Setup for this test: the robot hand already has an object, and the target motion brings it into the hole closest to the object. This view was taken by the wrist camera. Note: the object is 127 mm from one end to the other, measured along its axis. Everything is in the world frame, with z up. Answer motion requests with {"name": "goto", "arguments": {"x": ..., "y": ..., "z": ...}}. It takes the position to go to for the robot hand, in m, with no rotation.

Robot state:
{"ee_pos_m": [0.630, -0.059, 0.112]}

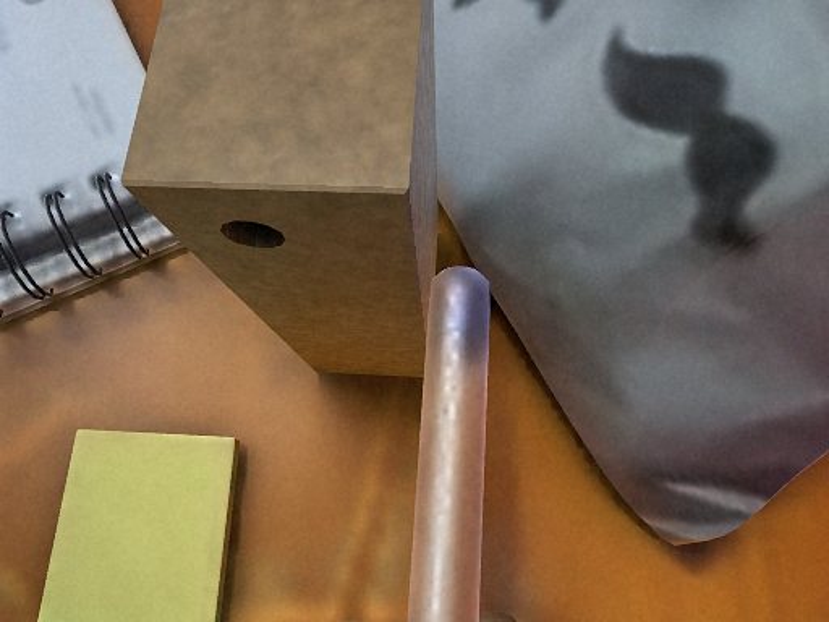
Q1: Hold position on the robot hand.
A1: {"name": "goto", "arguments": {"x": 0.630, "y": -0.059, "z": 0.112}}
